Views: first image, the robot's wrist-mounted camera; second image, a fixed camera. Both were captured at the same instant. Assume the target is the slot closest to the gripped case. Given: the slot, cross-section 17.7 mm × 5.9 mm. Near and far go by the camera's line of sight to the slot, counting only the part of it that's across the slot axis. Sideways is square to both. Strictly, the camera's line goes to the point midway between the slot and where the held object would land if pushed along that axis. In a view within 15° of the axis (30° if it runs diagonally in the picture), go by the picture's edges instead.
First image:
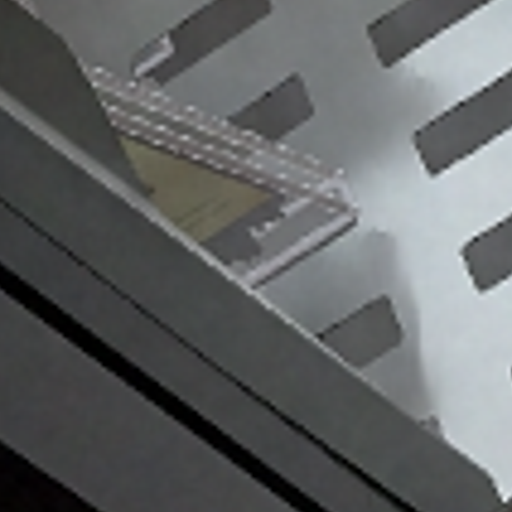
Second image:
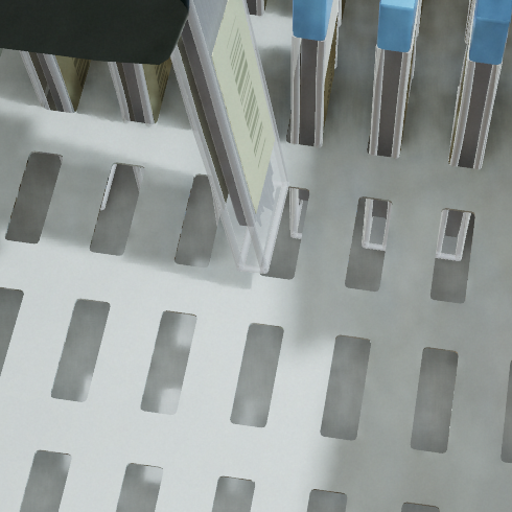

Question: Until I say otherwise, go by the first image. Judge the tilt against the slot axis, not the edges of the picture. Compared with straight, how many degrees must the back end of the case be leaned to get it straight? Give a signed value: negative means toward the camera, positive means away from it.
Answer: +5°
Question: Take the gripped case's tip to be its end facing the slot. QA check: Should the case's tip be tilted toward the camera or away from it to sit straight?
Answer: The tip should be tilted 5° toward the camera.
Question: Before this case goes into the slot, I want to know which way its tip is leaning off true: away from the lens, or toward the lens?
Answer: Away from the lens
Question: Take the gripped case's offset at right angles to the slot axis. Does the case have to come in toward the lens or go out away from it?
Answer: out
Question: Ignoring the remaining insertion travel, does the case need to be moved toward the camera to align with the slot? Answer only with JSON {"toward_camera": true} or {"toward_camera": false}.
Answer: {"toward_camera": false}
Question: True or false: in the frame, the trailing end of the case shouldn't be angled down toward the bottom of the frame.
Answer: True
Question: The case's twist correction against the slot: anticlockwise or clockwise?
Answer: The twist correction is anticlockwise.
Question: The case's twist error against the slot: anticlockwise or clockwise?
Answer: The twist error is clockwise.
